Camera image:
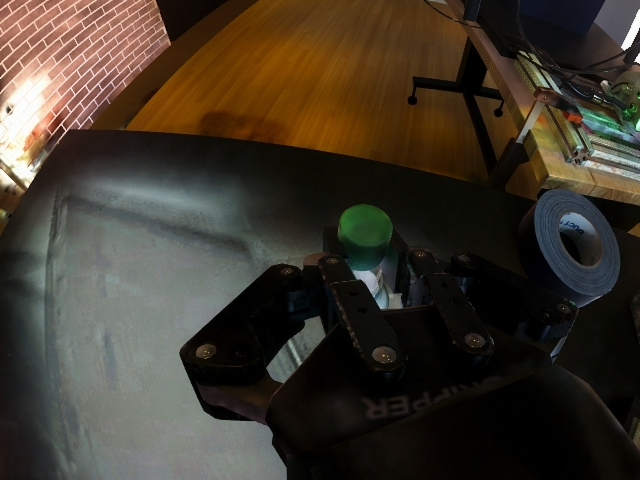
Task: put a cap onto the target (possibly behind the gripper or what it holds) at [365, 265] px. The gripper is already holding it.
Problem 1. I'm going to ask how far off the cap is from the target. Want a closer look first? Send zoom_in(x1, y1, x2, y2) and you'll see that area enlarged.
zoom_in(310, 200, 420, 310)
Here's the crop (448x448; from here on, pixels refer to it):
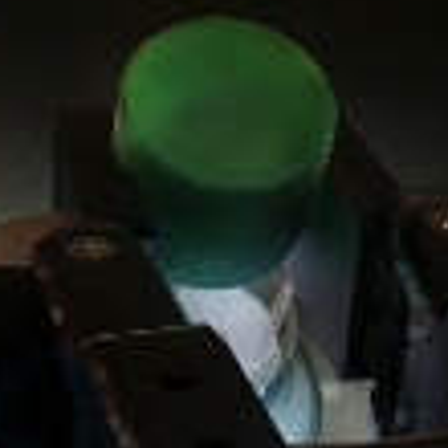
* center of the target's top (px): (226, 268)
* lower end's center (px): (205, 205)
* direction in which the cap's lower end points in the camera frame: [-0.02, 0.56, 0.83]
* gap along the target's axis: 19 mm
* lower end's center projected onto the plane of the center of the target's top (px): (196, 265)

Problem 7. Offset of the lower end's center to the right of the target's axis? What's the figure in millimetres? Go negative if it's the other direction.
-4

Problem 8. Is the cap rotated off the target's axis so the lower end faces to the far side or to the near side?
near side
